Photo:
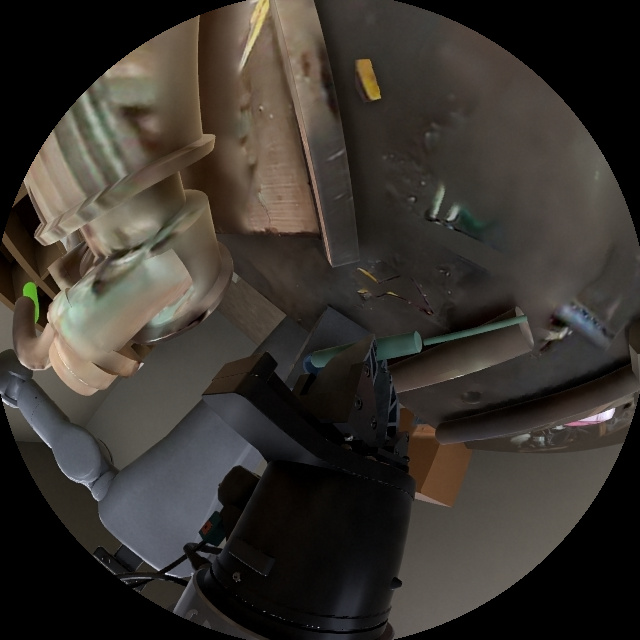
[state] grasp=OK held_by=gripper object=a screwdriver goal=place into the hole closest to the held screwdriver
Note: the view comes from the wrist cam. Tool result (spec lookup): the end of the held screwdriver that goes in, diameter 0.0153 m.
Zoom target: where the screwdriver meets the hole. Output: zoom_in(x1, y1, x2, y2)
zoom_in(260, 320, 360, 420)
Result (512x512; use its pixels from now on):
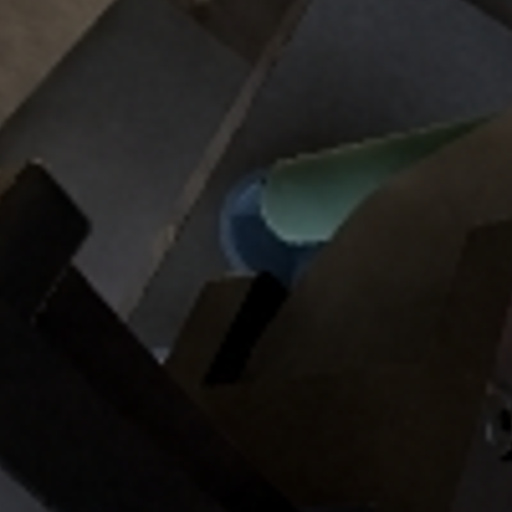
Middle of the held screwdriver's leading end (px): (276, 203)
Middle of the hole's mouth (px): (286, 231)
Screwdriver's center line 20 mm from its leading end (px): (369, 189)
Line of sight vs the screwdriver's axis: 48°
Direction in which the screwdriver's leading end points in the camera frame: [-0.75, 0.23, 0.62]
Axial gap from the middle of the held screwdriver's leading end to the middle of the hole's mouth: 8 mm
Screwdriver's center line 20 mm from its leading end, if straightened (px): (316, 168)
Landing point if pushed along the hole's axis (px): (263, 215)
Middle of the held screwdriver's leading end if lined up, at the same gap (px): (300, 219)
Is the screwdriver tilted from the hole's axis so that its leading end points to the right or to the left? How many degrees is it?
Left, 30°
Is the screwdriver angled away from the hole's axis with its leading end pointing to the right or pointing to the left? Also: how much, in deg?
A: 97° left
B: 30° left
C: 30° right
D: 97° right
B
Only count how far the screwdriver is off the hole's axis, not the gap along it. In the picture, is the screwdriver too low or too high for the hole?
It's too high in the picture.
